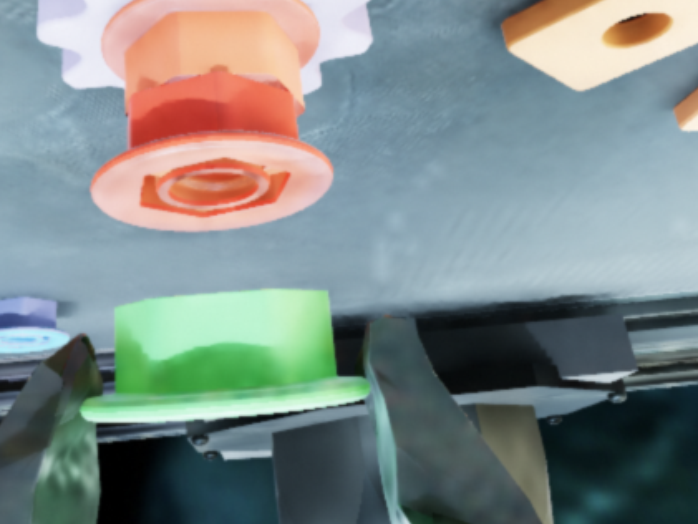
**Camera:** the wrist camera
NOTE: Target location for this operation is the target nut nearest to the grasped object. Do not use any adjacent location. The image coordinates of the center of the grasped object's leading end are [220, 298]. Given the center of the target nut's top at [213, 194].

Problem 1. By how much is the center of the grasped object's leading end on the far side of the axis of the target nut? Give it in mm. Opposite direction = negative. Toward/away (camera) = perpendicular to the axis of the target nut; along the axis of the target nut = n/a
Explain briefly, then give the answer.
Leading end at [220, 298], target nut at [213, 194]
Gap along the axis ≈ 17.3 mm
Pushed straight on, it lands at [212, 169]
Its miss has a component of 24.4 px toward the camera
Scale that way ≈ 2.65 px/mm
Offset = 24.4 / 2.65 = 9.2 mm
=> -9.2
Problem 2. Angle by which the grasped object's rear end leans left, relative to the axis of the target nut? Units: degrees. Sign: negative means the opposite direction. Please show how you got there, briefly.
Leading end at [220, 298]
10 mm back along its center line: [225, 383]
If it were straight, that would be at [226, 382]
The difference has a component of 0.9 px left
At about 8.34 px/mm, that's 0.9 / 8.34 = 0.1 mm
Its rear end leans asin(0.1 / 10) = 1° that way, so its leading end points right
=> 1
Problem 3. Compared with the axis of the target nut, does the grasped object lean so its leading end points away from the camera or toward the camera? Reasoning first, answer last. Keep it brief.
If it were straight, the grasped object would be seen about 76° from end-on
It's seen about 87° from end-on
Its rear end leans 87 - 76 = 11° away from the camera, so its leading end points toward the camera
=> toward
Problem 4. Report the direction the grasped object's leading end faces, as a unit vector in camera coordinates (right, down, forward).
[-0.07, -0.95, 0.30]
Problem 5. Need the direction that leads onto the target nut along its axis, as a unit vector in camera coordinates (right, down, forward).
[-0.09, -0.88, 0.47]
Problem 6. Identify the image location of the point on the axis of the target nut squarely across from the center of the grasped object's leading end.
[222, 315]
